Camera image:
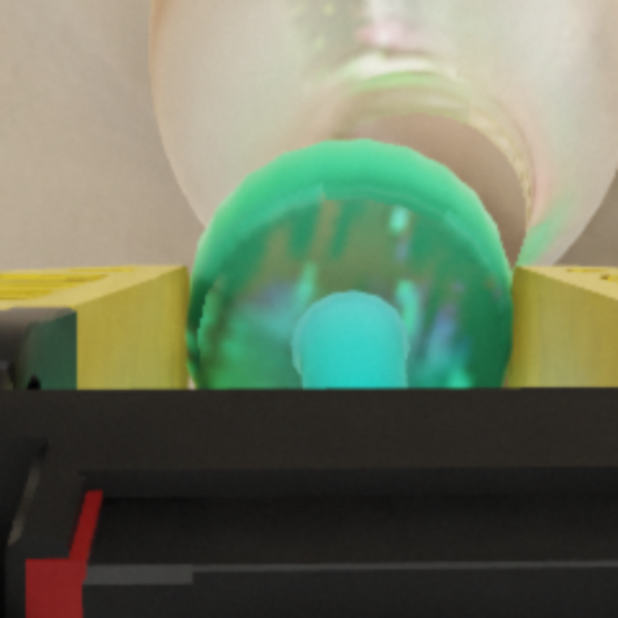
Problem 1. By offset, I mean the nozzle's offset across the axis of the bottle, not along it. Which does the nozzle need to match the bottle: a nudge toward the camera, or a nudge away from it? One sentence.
It needs a nudge toward the camera.

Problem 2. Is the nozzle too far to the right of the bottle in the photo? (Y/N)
N

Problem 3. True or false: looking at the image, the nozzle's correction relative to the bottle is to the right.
True
